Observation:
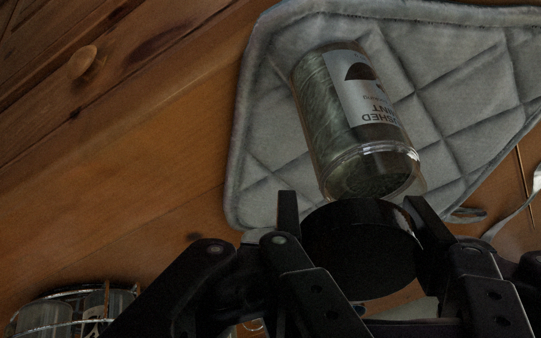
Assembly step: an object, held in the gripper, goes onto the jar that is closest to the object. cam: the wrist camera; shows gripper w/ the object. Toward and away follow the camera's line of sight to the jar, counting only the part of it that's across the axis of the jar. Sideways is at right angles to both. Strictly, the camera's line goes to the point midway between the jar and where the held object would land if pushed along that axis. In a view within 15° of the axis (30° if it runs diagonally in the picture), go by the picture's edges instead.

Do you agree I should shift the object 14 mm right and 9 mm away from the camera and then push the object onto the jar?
Not yet. Swing the object's rear end 6° right and 13° away from the camera, pivoting on its leading end. Then make that move, and guide it straight on.
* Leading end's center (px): (354,239)
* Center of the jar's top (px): (378,202)
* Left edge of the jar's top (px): (331,217)
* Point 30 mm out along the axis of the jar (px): (404,269)
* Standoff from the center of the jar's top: 18 mm
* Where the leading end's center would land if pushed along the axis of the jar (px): (342,201)
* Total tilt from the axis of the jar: 14°
